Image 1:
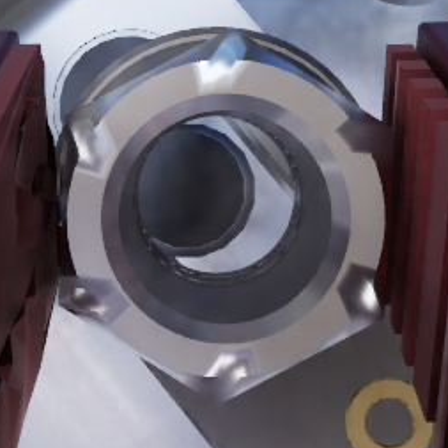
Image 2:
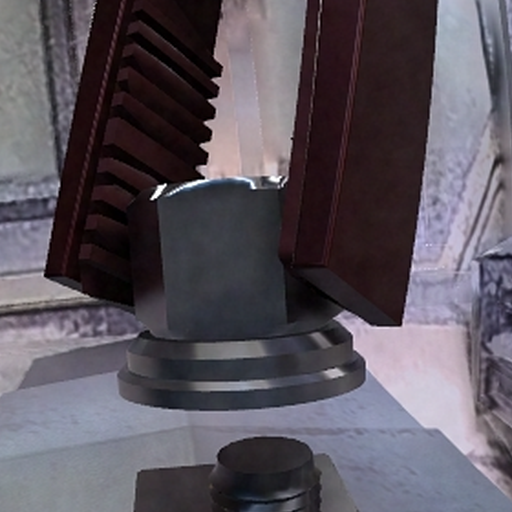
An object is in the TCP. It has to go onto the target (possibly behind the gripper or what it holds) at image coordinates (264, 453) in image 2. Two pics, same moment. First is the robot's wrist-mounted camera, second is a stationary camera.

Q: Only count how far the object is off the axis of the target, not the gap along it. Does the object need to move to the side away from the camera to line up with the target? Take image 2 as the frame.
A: No

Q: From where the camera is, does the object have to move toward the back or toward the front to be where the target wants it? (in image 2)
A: front

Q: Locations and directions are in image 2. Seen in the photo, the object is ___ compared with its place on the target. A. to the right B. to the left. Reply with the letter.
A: B

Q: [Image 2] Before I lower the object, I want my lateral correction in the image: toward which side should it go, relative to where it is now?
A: The right.

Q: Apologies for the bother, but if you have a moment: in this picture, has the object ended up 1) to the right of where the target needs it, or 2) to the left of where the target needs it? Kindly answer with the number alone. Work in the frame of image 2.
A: 2

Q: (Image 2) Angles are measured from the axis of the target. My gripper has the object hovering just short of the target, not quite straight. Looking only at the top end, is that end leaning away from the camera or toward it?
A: Away from the camera.

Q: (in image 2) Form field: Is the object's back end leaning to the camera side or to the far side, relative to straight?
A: The back end leans 6° to the far side.
